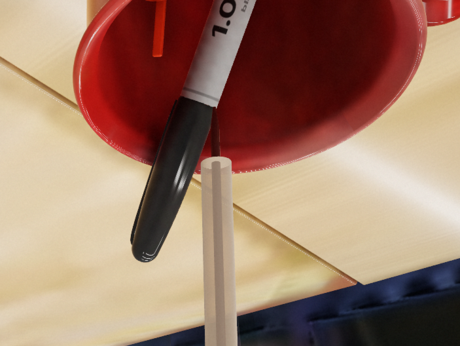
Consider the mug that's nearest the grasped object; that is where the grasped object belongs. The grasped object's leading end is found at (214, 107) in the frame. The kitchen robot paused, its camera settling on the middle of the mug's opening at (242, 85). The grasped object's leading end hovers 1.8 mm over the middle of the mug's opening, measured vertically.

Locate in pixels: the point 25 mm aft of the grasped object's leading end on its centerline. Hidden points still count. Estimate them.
(216, 195)

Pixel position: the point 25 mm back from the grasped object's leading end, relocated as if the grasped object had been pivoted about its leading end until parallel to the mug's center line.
(220, 188)

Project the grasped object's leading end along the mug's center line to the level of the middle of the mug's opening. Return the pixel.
(213, 101)

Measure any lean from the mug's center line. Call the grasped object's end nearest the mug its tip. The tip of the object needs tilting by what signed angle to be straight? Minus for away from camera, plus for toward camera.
-8.1°

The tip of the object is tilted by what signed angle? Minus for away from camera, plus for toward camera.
+8.1°

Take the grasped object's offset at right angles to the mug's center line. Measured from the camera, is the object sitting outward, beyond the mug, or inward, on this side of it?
Outward

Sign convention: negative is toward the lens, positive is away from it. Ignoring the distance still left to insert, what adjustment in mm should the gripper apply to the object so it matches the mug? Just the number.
-4.9

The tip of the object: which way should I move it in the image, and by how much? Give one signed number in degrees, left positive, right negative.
2.8°

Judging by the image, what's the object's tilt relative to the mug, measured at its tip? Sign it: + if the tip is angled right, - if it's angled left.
2.8°

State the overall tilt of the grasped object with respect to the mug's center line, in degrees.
8.6
